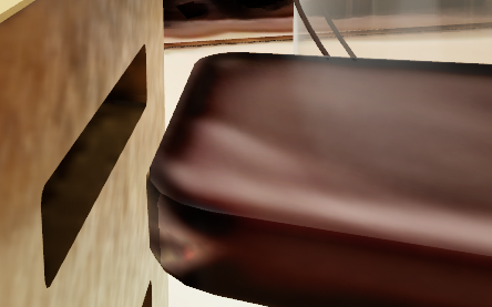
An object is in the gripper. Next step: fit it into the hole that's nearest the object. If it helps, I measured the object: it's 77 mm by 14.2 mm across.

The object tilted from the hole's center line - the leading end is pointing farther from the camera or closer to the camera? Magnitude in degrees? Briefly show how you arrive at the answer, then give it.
If it were straight, the object would be seen about 82° from end-on
It's seen about 81° from end-on
Its tail end leans 82 - 81 = 1° closer to the camera, so its leading end points farther from the camera
Answer: Farther, 1°
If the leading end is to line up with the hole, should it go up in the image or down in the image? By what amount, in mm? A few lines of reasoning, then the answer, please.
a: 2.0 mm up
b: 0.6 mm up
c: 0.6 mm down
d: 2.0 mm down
Leading end at (174, 135), hole at (108, 136)
Gap along the axis ≈ 13.6 mm
Pushed straight in, it lands at (108, 126)
Its miss has a component of 9.8 px up in the image
Scale that way ≈ 4.82 px/mm
Offset = 9.8 / 4.82 = 2.0 mm
Answer: d
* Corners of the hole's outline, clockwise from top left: (145, 41), (147, 104), (45, 295), (40, 191)
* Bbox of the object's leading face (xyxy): [139, 55, 197, 260]
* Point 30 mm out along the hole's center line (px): (263, 159)
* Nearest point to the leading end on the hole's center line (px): (174, 146)
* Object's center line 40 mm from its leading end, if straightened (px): (412, 169)
